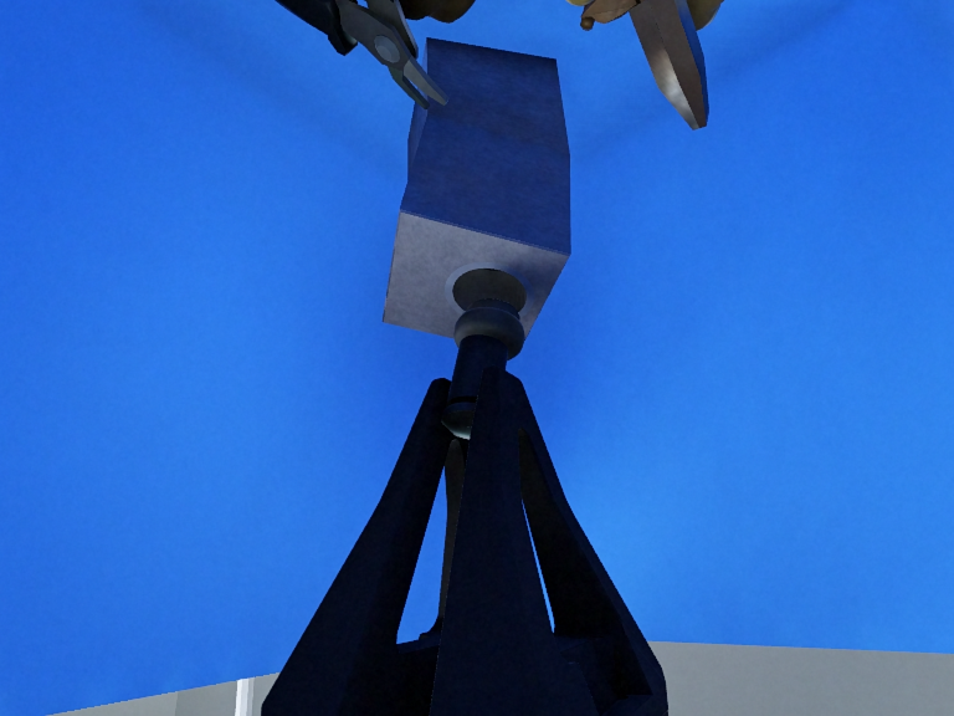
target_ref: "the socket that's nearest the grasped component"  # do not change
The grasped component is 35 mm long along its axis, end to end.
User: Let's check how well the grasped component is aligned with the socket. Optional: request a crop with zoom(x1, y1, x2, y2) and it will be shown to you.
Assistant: zoom(420, 250, 600, 430)
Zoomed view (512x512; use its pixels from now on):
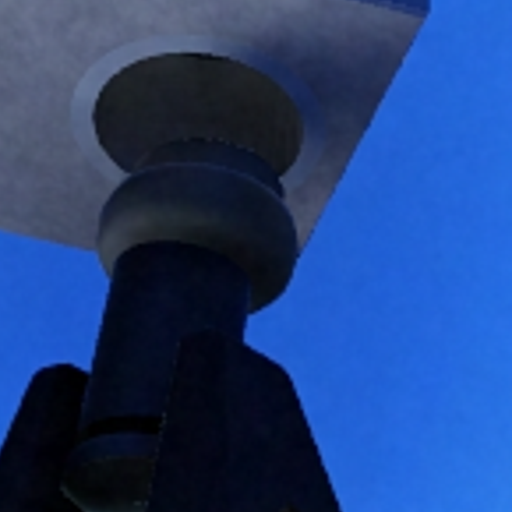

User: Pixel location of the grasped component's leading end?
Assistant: (208, 180)

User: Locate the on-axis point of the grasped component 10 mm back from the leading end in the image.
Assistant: (196, 261)

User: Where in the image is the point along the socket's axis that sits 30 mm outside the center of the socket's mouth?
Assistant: (169, 373)

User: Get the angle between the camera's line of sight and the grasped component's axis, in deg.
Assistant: 49

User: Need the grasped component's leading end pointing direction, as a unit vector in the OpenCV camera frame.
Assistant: [0.13, -0.80, 0.59]

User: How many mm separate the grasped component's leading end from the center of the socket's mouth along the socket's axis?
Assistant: 9 mm

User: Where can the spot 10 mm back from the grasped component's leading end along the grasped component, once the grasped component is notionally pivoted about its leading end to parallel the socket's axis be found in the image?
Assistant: (199, 261)

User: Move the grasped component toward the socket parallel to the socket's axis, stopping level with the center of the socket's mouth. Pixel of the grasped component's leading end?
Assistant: (215, 116)

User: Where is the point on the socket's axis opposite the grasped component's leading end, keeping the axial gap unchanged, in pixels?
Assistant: (190, 192)

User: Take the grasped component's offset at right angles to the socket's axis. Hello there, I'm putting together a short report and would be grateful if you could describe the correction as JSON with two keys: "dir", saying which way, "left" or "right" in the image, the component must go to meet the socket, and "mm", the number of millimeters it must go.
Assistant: {"dir": "left", "mm": 2}

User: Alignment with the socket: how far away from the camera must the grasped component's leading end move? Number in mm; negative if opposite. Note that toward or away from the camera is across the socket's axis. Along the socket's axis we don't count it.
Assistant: 2

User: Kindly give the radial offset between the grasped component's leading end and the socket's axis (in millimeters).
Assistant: 3
